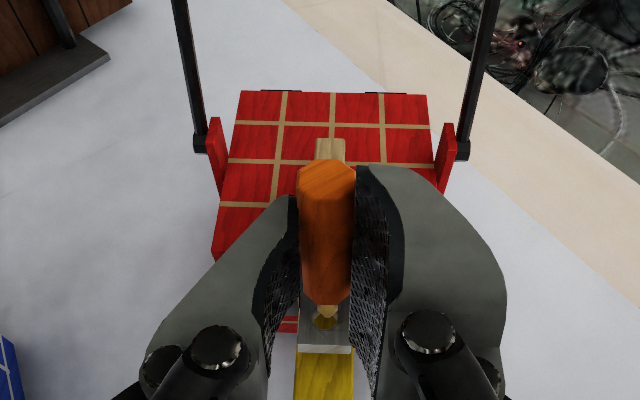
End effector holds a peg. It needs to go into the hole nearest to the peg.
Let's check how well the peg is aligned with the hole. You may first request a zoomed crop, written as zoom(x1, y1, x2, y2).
zoom(260, 240, 380, 360)
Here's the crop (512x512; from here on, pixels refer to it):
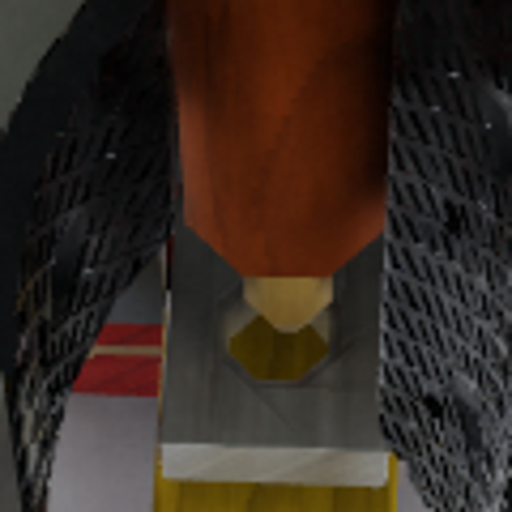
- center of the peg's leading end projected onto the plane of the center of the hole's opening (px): (288, 326)
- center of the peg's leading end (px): (288, 312)
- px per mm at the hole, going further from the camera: 13.2
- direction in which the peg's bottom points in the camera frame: [0.02, 0.66, 0.75]
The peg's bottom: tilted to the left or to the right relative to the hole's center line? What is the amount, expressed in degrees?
0 deg
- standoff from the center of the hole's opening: 2.4 mm
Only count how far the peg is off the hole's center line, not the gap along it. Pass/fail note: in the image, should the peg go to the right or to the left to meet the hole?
To the left
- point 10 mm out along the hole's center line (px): (278, 266)
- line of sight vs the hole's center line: 23 deg
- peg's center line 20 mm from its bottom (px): (287, 155)
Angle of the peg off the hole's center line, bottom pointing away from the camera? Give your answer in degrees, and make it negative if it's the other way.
-6
